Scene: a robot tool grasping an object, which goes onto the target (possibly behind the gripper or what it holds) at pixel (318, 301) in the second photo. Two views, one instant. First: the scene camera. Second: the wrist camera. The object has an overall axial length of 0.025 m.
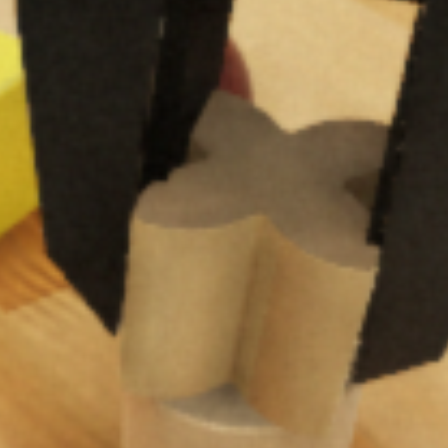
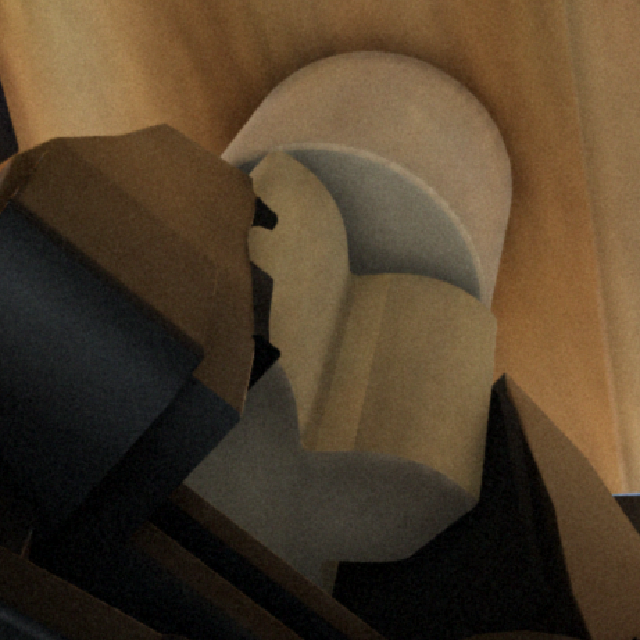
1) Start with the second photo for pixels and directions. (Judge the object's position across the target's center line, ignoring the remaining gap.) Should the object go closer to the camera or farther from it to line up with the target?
Closer
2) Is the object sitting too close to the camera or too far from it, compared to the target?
Too far
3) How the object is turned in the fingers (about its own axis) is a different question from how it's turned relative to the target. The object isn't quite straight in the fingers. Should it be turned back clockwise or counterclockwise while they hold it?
It should be turned back clockwise, 2 degrees.
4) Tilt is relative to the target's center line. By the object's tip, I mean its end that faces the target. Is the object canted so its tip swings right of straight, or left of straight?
Left
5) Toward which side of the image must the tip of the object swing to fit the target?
Right
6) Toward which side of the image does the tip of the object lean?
Left
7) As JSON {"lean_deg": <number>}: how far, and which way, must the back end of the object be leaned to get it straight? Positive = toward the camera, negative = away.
{"lean_deg": 3}
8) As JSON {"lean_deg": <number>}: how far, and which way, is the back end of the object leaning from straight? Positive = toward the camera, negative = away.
{"lean_deg": -3}
